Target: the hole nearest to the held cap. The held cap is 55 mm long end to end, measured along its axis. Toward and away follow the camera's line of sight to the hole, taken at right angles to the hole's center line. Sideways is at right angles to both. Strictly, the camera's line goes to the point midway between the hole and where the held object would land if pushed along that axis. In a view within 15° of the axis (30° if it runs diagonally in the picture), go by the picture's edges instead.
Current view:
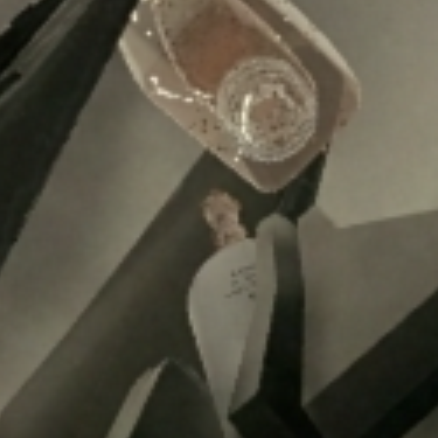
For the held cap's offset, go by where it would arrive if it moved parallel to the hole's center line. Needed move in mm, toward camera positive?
4.5 mm
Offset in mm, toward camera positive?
-4.5 mm
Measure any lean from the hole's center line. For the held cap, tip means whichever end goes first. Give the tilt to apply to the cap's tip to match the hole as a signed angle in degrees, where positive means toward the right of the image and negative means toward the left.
-3°
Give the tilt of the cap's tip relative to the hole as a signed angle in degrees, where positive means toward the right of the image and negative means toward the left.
+3°
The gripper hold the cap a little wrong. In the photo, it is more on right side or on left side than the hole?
Left side
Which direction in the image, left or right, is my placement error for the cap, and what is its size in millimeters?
Left, 11.0 mm
